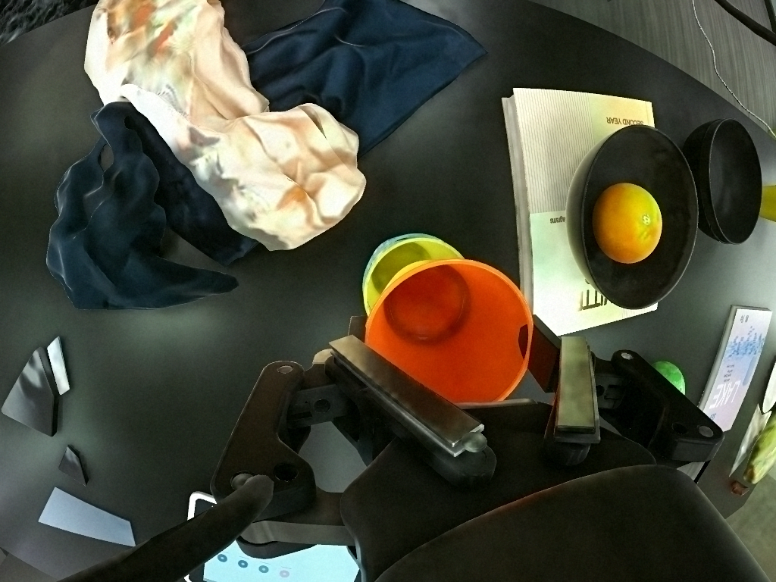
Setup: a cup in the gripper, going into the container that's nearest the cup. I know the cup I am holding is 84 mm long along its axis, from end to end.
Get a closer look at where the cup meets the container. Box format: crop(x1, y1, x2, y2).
crop(330, 190, 550, 410)
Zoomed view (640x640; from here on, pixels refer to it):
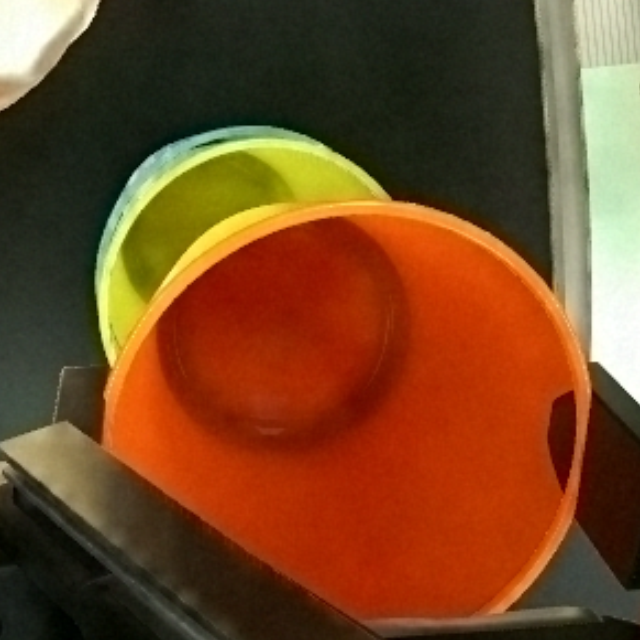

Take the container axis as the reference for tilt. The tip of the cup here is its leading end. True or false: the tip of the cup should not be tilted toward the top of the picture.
False

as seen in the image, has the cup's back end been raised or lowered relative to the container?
it's been raised.

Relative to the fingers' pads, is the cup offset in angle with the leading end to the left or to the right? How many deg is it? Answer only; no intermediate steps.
Right, 1°

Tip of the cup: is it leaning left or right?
Right.

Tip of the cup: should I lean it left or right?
Left.

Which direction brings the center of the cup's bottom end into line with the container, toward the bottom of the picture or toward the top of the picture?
Up

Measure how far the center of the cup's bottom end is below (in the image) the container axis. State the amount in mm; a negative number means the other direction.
2.9

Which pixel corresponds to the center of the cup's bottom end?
(282, 327)

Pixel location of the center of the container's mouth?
(265, 304)

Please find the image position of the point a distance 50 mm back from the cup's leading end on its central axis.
(318, 393)

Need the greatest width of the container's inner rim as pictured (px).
312 px

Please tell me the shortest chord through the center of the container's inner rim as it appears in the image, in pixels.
294 px

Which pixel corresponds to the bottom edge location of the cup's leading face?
(279, 436)

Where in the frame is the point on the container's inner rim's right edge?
(413, 300)

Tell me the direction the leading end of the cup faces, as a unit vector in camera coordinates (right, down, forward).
[-0.03, -0.20, 0.98]

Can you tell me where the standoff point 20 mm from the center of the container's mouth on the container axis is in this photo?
(283, 328)

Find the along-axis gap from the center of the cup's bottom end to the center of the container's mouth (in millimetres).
9.4 mm

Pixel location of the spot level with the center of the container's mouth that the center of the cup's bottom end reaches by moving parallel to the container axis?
(273, 316)

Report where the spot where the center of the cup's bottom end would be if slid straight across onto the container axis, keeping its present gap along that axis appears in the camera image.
(273, 315)
